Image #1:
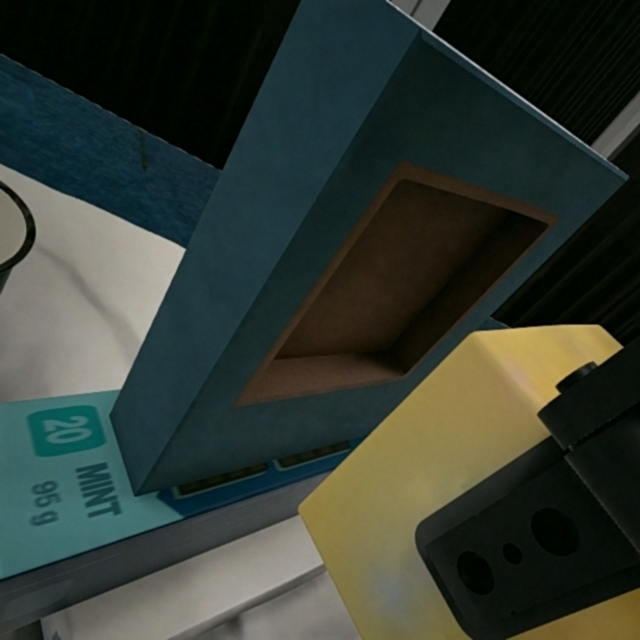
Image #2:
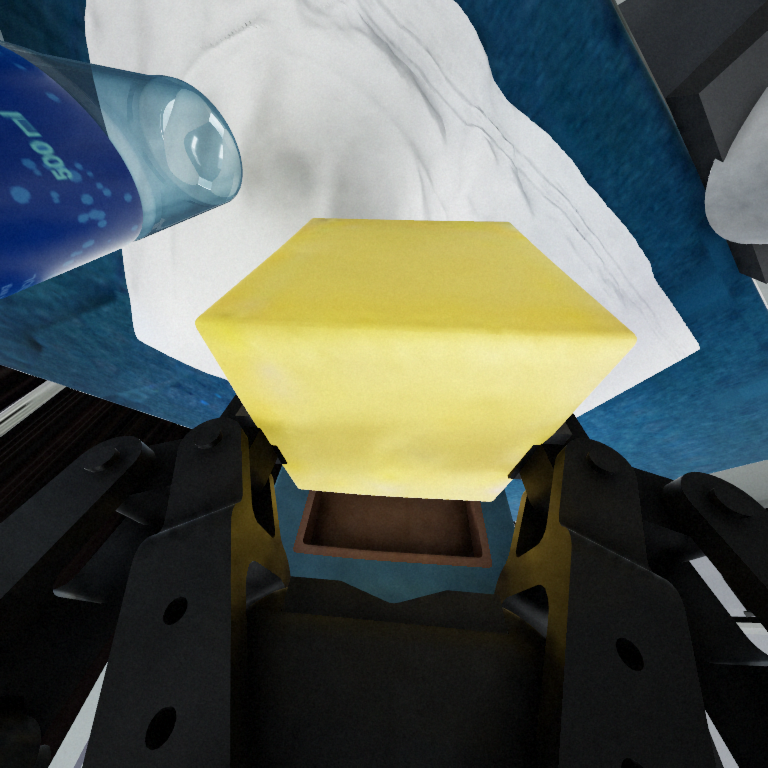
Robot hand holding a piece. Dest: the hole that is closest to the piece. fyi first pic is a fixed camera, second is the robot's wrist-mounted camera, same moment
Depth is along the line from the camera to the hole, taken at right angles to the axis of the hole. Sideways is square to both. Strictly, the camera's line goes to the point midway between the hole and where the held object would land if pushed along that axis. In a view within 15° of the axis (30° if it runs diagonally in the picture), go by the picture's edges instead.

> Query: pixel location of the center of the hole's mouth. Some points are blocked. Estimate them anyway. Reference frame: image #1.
(404, 308)
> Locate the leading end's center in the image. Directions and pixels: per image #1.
(452, 410)
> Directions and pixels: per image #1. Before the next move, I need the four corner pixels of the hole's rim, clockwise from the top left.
(403, 173), (551, 223), (404, 375), (243, 399)
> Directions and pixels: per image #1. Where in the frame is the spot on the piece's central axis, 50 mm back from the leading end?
(590, 596)
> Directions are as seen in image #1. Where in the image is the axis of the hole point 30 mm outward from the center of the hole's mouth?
(467, 389)
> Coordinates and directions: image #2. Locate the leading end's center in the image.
(396, 418)
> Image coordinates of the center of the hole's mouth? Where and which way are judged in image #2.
(394, 466)
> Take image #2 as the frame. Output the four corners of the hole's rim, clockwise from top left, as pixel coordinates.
(337, 407), (458, 413), (483, 560), (301, 544)
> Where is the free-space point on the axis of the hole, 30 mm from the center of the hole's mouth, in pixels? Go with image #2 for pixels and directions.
(396, 434)
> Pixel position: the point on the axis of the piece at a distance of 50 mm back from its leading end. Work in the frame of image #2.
(402, 322)
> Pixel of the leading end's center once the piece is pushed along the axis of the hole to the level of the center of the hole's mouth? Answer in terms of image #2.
(395, 453)
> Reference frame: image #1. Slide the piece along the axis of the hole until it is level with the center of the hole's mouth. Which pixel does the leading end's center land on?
(389, 325)
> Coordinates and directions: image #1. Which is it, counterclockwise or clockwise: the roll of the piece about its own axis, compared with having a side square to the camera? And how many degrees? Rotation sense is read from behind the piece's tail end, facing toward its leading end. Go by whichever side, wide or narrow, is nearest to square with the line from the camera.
counterclockwise, 31°
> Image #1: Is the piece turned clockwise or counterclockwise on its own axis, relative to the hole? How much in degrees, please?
0°
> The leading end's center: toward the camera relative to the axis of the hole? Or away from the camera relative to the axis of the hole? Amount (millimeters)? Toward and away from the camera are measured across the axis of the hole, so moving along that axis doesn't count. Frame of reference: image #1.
away, 3.8 mm
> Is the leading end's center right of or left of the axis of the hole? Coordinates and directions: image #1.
left
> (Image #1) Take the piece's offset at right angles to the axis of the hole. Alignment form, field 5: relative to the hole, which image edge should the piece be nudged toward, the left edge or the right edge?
Right edge
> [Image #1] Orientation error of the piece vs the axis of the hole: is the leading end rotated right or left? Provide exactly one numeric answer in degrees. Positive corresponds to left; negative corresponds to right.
0
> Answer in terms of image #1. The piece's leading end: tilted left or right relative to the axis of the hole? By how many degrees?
0°
